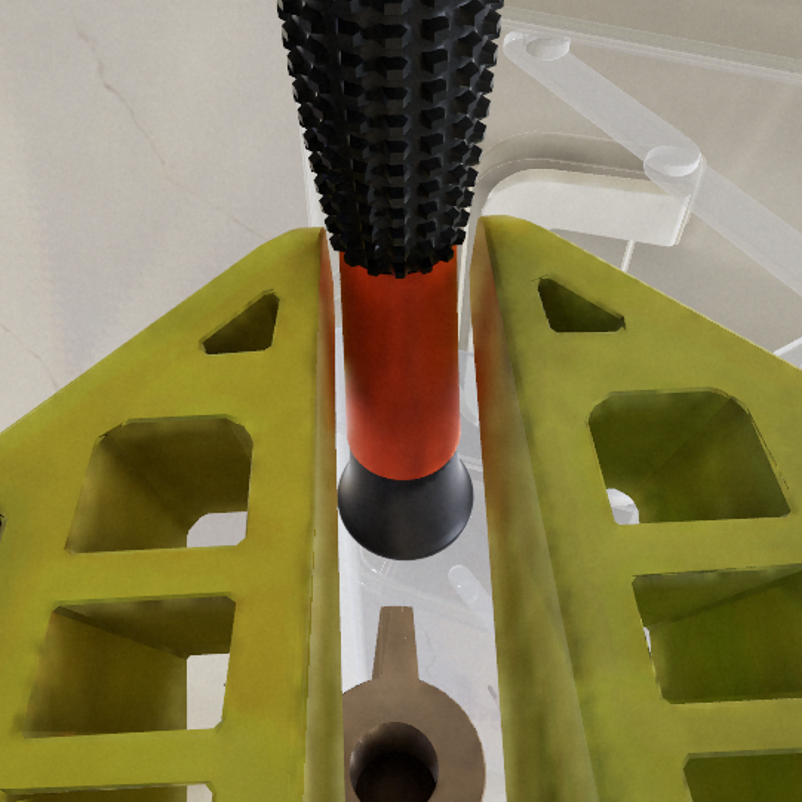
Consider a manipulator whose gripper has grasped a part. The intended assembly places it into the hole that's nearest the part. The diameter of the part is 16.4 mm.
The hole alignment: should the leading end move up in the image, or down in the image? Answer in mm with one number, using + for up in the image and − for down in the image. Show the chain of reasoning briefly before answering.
Leading end at (405, 500), hole at (394, 768)
Gap along the axis ≈ 124.2 mm
Pushed straight in, it lands at (412, 776)
Its miss has a component of 8.6 px down in the image
Scale that way ≈ 4.78 px/mm
Offset = 8.6 / 4.78 = 1.8 mm
=> 1.8
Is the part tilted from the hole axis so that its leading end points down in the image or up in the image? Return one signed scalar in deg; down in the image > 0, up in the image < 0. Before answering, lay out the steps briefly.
Leading end at (405, 500)
50 mm back along its center line: (396, 212)
If it were straight, that would be at (397, 188)
The difference has a component of 23.2 px down in the image
At about 8.57 px/mm, that's 23.2 / 8.57 = 2.7 mm
Its tail end leans asin(2.7 / 50) = 3° that way, so its leading end points up in the image
=> -3
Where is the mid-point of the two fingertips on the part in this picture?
(396, 233)
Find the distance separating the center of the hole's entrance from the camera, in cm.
23.2 cm
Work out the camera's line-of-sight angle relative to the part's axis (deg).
26°
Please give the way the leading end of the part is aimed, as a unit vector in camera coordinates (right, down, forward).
[0.03, 0.60, 0.80]
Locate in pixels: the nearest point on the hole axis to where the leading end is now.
(371, 487)
